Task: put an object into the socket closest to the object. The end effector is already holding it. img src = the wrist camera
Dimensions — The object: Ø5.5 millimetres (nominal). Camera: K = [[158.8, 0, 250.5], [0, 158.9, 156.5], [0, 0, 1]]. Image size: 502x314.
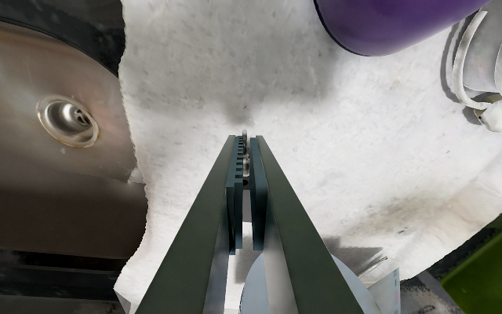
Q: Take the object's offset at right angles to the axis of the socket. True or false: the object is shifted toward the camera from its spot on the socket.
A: True

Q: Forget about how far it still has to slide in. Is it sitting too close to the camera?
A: Yes

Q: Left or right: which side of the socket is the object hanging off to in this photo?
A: right

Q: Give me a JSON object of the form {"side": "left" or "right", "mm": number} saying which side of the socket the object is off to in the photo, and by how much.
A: {"side": "right", "mm": 2}

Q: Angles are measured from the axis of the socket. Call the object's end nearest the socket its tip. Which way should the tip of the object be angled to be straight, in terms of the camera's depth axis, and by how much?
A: Toward the camera, 10°
